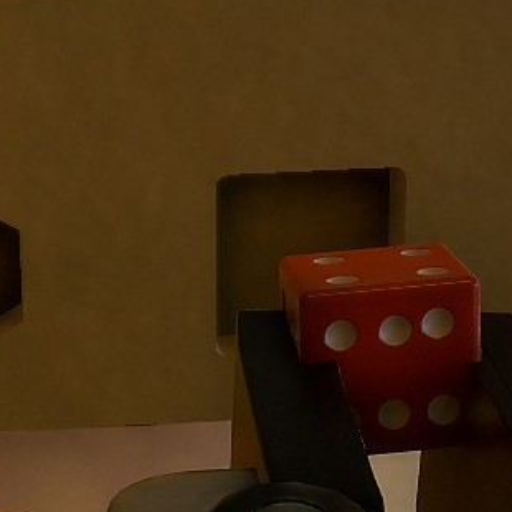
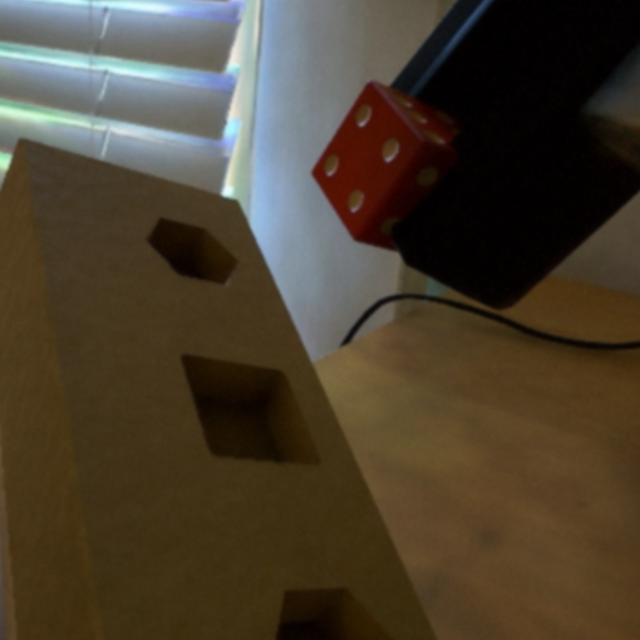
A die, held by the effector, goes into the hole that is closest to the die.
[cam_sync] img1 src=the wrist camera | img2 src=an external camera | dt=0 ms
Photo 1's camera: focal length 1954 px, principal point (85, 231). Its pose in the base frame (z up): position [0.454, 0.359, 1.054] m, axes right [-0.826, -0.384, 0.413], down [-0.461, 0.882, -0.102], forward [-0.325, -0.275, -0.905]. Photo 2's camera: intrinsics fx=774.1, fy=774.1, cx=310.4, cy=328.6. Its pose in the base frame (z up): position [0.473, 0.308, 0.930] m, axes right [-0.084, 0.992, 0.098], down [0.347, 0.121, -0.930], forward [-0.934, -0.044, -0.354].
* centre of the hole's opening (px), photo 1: (310, 262)
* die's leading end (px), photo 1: (363, 326)
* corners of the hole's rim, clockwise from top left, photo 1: (211, 175), (405, 166), (406, 347), (216, 356)
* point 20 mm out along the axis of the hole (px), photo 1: (343, 306)
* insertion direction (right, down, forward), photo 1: [-0.05, -0.20, 0.98]
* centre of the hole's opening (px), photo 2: (251, 409)
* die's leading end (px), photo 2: (372, 218)
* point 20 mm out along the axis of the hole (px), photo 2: (314, 317)
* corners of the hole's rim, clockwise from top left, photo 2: (179, 353), (283, 369), (323, 465), (211, 458)
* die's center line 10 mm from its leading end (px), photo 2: (415, 154)
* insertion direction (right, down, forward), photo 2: [-0.49, 0.71, 0.51]
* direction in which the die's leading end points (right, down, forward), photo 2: [-0.48, 0.71, 0.51]
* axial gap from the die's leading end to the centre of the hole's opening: 38.5 mm
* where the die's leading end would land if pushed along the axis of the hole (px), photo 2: (238, 414)
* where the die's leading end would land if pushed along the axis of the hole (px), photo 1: (296, 238)
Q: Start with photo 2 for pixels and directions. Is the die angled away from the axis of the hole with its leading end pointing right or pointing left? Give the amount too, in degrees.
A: 1° right
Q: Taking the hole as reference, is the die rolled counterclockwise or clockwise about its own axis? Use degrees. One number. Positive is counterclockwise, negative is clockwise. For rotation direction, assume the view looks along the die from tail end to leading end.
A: 3
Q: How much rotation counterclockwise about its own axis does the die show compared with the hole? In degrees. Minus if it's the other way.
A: 3
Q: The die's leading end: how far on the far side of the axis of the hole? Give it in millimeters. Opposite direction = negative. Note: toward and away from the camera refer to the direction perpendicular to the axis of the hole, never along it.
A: -2.9
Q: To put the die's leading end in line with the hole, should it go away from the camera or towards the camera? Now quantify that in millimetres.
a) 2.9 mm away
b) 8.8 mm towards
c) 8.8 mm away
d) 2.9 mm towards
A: a
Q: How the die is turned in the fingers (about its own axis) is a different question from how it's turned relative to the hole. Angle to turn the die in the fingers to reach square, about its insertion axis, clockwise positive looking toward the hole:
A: +5°
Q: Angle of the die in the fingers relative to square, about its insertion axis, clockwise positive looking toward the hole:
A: -5°
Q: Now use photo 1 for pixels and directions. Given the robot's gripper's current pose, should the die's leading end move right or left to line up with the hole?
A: right
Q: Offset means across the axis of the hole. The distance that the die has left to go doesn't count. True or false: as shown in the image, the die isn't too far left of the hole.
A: False
